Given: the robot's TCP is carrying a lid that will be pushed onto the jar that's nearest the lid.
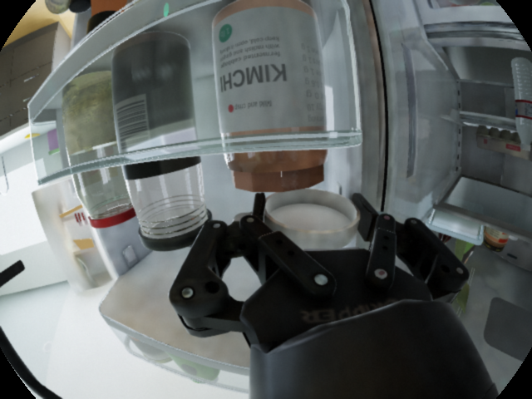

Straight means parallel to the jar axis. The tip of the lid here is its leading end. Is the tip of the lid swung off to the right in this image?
Yes.
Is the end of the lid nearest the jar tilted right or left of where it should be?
right
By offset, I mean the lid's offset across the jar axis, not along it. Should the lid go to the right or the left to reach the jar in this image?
The left
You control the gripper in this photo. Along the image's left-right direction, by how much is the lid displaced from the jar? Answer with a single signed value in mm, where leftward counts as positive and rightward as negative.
-23.4 mm
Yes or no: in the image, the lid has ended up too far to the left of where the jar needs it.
No
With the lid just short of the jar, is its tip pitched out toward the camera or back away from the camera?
Out toward the camera
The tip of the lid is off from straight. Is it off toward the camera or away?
toward
